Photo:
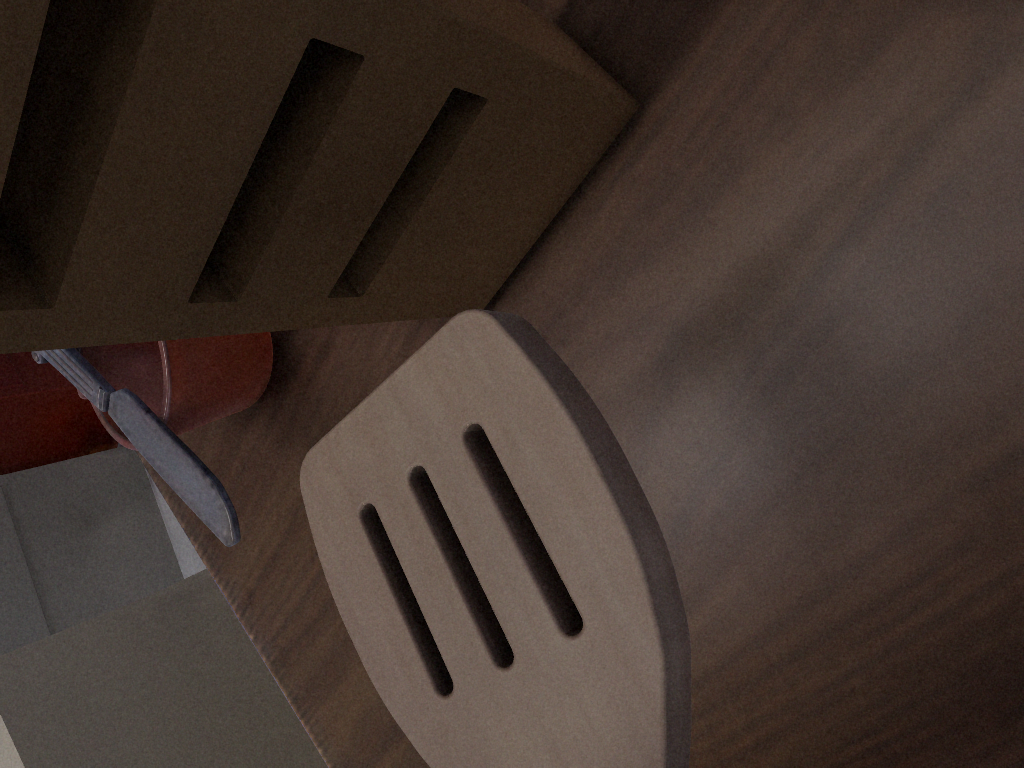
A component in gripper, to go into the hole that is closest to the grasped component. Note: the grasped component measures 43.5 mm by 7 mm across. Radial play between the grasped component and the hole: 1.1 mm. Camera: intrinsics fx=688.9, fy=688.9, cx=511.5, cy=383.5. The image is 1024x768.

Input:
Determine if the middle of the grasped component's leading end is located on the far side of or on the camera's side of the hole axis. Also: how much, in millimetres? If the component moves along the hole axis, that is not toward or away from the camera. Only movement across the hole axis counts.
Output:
camera's side, 1 mm
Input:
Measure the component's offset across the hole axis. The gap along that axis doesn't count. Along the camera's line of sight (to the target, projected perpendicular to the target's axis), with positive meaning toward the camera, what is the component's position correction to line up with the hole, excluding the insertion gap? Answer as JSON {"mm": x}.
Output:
{"mm": -1}
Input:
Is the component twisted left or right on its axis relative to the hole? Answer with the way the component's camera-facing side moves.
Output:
right
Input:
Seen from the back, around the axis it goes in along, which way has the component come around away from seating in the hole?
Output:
Clockwise
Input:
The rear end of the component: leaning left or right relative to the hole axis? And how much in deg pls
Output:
left, 9.7°
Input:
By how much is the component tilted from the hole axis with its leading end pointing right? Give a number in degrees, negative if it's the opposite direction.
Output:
9.7
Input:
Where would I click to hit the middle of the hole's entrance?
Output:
[269, 189]
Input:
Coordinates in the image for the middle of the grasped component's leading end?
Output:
[391, 388]
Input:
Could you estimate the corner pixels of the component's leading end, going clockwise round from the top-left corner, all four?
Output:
[294, 462], [465, 297], [503, 303], [335, 456]
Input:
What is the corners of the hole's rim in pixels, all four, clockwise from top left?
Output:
[311, 37], [365, 56], [238, 301], [186, 303]
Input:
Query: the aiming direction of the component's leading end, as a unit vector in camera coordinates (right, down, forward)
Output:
[-0.46, -0.83, 0.31]
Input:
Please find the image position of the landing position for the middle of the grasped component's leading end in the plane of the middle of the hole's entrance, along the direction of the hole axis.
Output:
[250, 196]
